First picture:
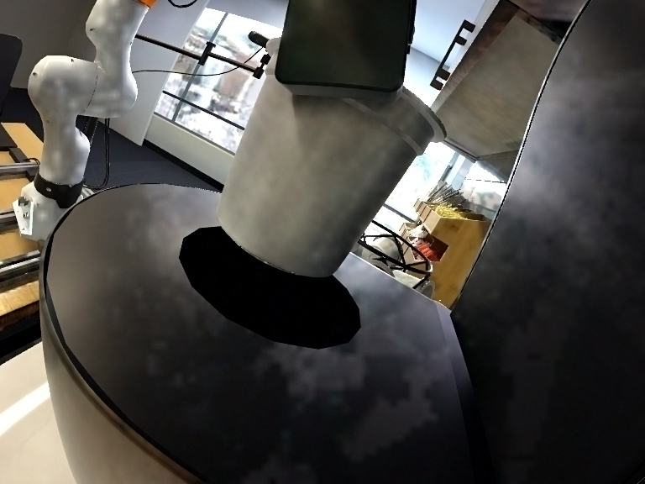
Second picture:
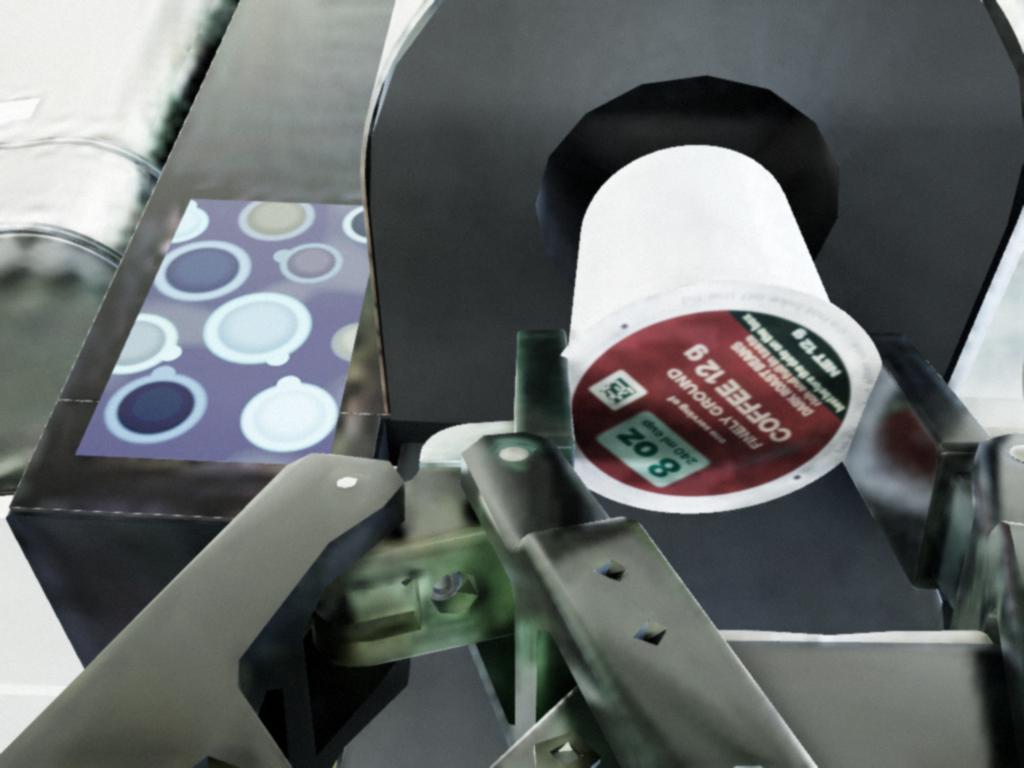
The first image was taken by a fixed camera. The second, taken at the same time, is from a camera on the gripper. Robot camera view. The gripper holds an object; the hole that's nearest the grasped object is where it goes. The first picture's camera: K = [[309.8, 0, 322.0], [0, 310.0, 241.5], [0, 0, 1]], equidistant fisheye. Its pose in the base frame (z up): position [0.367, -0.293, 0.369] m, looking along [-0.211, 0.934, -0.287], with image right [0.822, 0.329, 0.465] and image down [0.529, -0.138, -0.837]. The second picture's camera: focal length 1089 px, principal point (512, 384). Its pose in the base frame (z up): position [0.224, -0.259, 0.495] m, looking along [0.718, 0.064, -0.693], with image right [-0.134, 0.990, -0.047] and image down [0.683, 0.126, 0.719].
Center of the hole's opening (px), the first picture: (274, 277)
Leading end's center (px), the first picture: (274, 242)
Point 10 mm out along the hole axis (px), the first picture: (289, 247)
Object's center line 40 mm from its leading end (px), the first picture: (346, 107)
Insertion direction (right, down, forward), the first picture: [-0.47, 0.84, 0.29]
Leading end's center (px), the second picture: (682, 225)
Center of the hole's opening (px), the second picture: (685, 209)
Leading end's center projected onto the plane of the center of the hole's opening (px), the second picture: (679, 192)
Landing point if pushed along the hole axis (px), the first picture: (260, 271)

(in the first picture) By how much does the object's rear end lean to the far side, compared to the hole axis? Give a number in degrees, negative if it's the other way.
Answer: +1

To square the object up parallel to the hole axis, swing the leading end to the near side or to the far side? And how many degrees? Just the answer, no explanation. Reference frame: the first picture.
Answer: Far side, 1 degree

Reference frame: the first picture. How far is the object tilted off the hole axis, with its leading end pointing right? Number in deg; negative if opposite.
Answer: 0

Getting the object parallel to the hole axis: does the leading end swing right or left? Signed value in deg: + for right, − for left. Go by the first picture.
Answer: 0

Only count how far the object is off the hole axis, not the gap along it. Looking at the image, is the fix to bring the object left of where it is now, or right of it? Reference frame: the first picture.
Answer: The fix is to bring it right.

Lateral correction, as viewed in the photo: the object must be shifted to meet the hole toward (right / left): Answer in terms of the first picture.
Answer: Right

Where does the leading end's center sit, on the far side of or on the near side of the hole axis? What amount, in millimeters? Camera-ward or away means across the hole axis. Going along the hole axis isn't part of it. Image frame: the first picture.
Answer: Near side, 1 mm
